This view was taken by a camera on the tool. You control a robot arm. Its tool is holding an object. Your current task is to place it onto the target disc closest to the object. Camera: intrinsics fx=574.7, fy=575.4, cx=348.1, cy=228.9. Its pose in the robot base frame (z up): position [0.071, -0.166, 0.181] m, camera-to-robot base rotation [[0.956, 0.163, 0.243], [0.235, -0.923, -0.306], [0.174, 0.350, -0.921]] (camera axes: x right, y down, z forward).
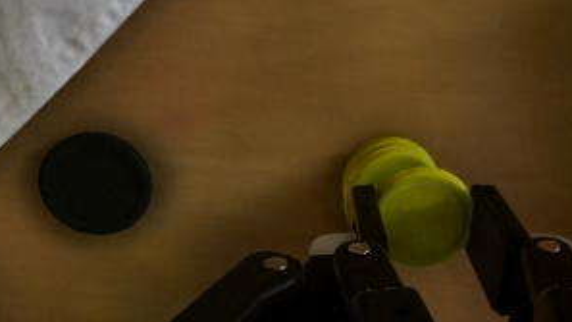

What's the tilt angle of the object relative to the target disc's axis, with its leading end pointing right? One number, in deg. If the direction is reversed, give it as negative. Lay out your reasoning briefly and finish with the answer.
Leading end at (419, 214)
10 mm back along its center line: (424, 230)
If it were straight, that would be at (429, 225)
The difference has a component of 4.6 px left
At about 3.38 px/mm, that's 4.6 / 3.38 = 1.4 mm
Its back end leans asin(1.4 / 10) = 8° that way, so its leading end points right
So: 8
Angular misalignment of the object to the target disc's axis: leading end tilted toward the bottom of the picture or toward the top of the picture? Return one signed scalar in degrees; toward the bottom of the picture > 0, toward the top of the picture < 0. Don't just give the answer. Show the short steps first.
Leading end at (419, 214)
10 mm back along its center line: (424, 230)
If it were straight, that would be at (429, 225)
The difference has a component of 4.5 px toward the bottom of the picture
At about 3.29 px/mm, that's 4.5 / 3.29 = 1.4 mm
Its back end leans asin(1.4 / 10) = 8° that way, so its leading end points toward the top of the picture
So: -8
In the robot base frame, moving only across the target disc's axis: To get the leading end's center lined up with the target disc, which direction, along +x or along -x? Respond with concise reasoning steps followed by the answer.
Move right ≈ -5.5 mm, along [0.97, 0.24, 0.00]
Move toward the bottom of the picture ≈ -2.0 mm, along [0.24, -0.97, 0.00]
x: -5.5 × 0.97 + -2.0 × 0.24 = -5.8 mm
So: -x
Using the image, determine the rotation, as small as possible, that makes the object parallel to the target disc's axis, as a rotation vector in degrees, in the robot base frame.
[-10, 6, 0]
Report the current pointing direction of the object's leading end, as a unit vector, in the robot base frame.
[0.10, 0.17, -0.98]
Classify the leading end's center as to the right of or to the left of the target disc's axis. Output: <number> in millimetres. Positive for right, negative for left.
5.5
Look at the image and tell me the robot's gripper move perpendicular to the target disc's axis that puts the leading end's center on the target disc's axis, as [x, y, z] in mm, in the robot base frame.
[-5.9, 0.6, 0.0]
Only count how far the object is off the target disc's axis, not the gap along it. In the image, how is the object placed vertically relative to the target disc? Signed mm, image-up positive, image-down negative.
-2.0 mm
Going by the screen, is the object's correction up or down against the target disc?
The correction is up on the screen.
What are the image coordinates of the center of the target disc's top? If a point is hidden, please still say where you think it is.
(397, 203)
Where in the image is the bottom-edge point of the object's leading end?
(416, 259)
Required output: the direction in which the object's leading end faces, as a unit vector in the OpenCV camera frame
[-0.04, -0.48, 0.88]
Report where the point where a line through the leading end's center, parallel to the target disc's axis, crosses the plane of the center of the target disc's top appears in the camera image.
(414, 208)
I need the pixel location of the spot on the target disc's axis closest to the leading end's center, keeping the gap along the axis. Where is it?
(402, 209)
